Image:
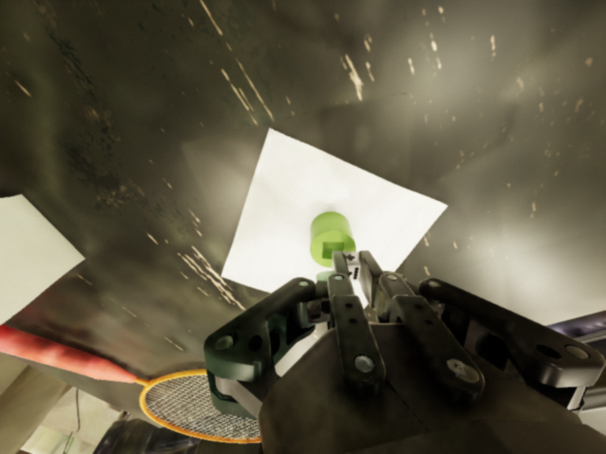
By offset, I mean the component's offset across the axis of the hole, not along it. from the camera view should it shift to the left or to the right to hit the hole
to the left
